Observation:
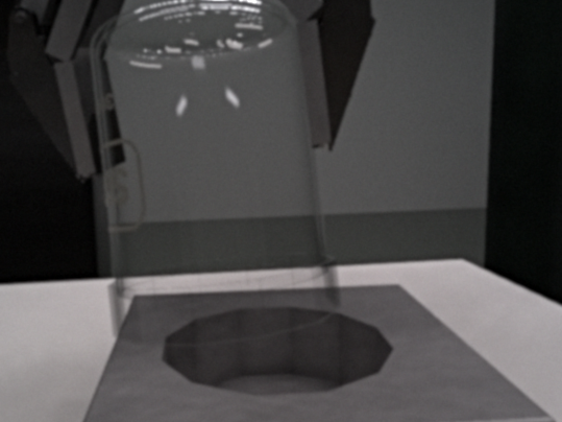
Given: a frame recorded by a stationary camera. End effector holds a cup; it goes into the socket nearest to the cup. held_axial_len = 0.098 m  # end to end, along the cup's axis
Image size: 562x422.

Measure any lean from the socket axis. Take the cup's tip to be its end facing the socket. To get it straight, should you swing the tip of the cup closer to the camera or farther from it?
farther
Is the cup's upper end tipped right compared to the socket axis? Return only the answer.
no
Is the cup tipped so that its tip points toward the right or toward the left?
Its tip points toward the right.
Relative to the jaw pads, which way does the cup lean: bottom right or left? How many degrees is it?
0°
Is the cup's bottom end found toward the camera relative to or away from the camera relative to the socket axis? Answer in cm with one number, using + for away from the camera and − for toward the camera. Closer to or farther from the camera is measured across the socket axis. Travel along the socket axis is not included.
0.32
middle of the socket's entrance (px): [275, 342]
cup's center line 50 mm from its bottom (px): [212, 170]
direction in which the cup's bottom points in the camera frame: [0.11, 0.99, 0.01]
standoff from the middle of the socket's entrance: 0.84 cm
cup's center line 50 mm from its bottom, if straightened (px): [224, 169]
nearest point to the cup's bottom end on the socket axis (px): [275, 318]
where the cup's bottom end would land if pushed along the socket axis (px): [228, 340]
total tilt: 9°
